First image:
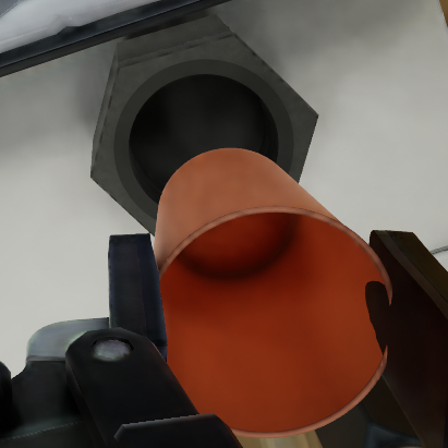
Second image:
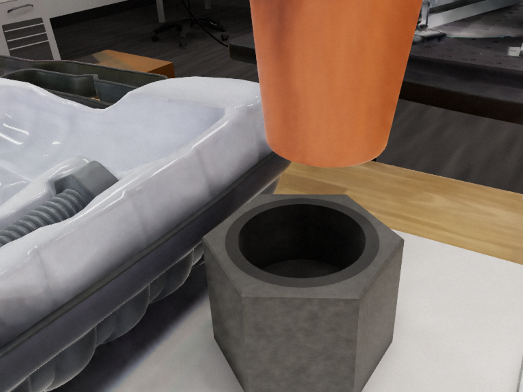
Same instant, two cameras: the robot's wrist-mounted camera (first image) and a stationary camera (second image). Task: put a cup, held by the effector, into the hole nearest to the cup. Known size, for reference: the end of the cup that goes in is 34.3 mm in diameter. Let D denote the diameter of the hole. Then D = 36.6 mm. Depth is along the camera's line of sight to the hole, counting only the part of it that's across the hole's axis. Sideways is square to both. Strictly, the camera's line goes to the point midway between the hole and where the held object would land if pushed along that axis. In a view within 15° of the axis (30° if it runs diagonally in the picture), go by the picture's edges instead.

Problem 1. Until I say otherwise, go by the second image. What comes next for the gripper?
Tilt the cup's tail end 2° to the left, pivoting on its leading end. Shift the cup 6.2 mm to the left and 3.1 mm away from the viewer. Then slide it straight in.
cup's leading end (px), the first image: [227, 213]
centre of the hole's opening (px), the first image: [203, 147]
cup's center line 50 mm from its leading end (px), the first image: [270, 320]
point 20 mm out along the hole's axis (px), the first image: [211, 169]
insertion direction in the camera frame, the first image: [0.07, -0.18, 0.98]
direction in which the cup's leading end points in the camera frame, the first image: [0.04, -0.22, 0.97]
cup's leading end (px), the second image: [325, 141]
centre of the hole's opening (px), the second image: [301, 237]
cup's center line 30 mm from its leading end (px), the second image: [333, 16]
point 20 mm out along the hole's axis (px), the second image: [300, 175]
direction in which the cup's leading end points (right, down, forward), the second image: [0.00, 0.86, 0.51]
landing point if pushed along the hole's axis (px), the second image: [323, 243]
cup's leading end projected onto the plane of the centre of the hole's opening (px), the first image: [211, 173]

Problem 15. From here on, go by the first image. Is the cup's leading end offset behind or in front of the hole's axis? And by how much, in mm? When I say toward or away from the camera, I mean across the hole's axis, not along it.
behind, 6.9 mm

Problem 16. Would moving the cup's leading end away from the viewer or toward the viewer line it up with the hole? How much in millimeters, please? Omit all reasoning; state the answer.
toward, 6.9 mm
